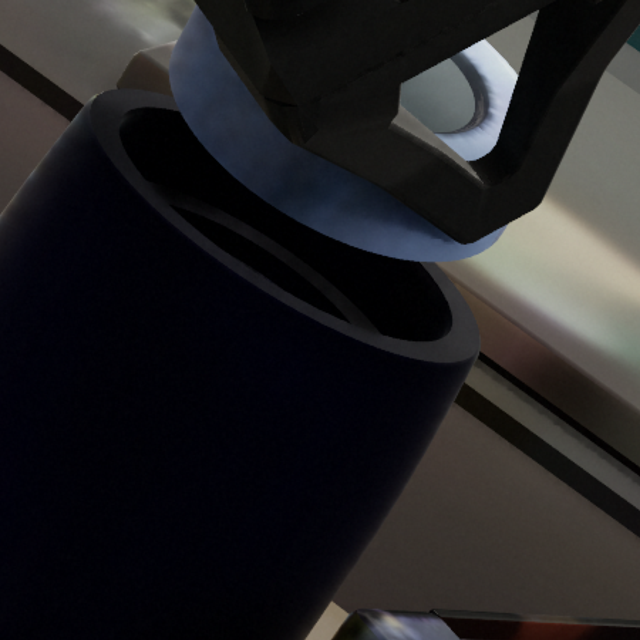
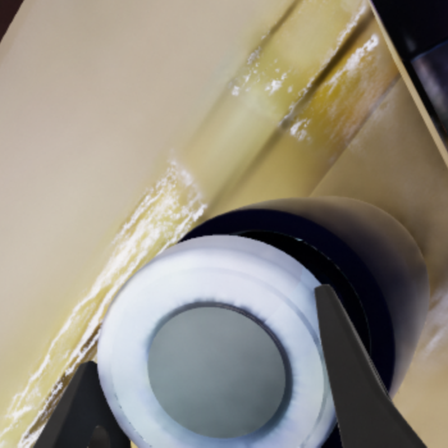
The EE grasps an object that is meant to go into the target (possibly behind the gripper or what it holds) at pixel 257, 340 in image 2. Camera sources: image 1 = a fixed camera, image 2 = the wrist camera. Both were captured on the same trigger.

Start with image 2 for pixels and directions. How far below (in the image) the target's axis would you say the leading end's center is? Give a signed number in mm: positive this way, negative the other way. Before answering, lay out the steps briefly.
Leading end at (226, 348), target at (257, 340)
Gap along the axis ≈ 15.8 mm
Pushed straight in, it lands at (247, 335)
Its miss has a component of 4.4 px up in the image
Scale that way ≈ 3.52 px/mm
Offset = 4.4 / 3.52 = 1.2 mm
So: -1.2
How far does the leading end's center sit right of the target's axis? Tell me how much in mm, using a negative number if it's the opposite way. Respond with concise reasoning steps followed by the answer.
Leading end at (226, 348), target at (257, 340)
Gap along the axis ≈ 15.8 mm
Pushed straight in, it lands at (247, 335)
Its miss has a component of 10.1 px left
Scale that way ≈ 3.36 px/mm
Offset = 10.1 / 3.36 = 3.0 mm
So: -3.0
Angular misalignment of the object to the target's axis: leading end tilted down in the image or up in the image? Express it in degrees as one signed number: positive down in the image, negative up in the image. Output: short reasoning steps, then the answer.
Leading end at (226, 348)
10 mm back along its center line: (218, 365)
If it were straight, that would be at (210, 358)
The difference has a component of 6.6 px down in the image
At about 4.13 px/mm, that's 6.6 / 4.13 = 1.6 mm
Its rear end leans asin(1.6 / 10) = 9° that way, so its leading end points up in the image
So: -9
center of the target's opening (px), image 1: (286, 221)
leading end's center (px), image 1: (340, 135)
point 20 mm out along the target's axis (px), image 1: (353, 119)
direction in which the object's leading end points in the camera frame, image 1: [-0.40, 0.71, 0.58]
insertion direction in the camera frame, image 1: [-0.51, 0.78, 0.37]
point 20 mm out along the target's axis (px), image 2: (231, 359)
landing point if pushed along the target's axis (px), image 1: (288, 215)
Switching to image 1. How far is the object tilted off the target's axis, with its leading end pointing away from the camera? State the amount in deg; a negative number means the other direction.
+14
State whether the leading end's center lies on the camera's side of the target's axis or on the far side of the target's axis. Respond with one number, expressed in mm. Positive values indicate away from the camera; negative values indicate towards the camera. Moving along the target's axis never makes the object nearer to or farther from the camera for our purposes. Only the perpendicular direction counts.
+3.2
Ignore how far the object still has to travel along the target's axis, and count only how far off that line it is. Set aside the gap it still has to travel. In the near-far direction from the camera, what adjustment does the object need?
Move it nearer the camera.
